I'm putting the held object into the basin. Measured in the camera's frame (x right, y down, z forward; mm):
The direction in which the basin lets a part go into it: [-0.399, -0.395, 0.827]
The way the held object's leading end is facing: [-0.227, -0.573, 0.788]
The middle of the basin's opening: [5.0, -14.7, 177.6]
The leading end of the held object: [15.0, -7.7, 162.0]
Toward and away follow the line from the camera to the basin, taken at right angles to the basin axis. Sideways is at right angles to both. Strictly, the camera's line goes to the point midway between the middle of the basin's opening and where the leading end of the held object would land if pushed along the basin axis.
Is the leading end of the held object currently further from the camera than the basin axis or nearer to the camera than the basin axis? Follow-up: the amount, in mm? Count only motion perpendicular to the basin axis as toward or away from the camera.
1.5 mm further

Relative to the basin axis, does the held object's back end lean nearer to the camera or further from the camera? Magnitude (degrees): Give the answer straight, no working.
1° nearer

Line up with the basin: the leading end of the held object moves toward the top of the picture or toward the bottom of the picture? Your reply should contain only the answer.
down

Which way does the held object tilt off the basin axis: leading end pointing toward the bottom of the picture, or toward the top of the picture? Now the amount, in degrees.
14° up
